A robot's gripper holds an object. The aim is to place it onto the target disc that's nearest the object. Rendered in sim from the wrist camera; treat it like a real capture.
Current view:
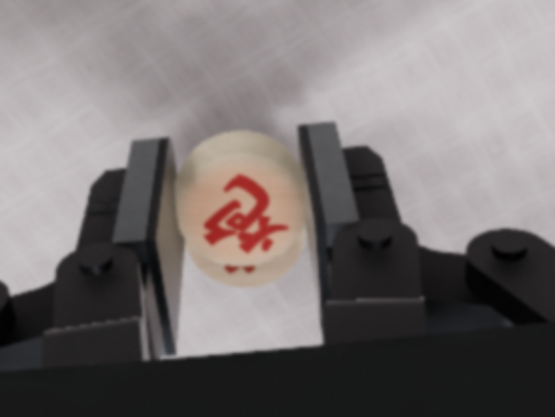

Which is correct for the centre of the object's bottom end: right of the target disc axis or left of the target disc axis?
left
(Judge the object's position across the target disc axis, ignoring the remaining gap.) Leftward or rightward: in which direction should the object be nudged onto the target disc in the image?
Rightward
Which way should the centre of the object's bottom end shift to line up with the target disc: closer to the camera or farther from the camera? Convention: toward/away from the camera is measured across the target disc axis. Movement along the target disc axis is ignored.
farther
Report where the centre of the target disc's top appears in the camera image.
[243, 241]
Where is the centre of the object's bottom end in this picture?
[240, 184]
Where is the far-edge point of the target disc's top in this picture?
[238, 290]
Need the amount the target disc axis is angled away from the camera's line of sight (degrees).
32
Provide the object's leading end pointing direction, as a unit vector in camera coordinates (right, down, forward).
[-0.02, -0.53, 0.85]
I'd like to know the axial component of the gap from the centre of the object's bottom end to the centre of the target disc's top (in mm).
3.2
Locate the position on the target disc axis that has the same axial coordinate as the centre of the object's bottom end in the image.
[242, 250]
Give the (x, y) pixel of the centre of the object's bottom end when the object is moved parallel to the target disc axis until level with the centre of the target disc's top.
[241, 176]
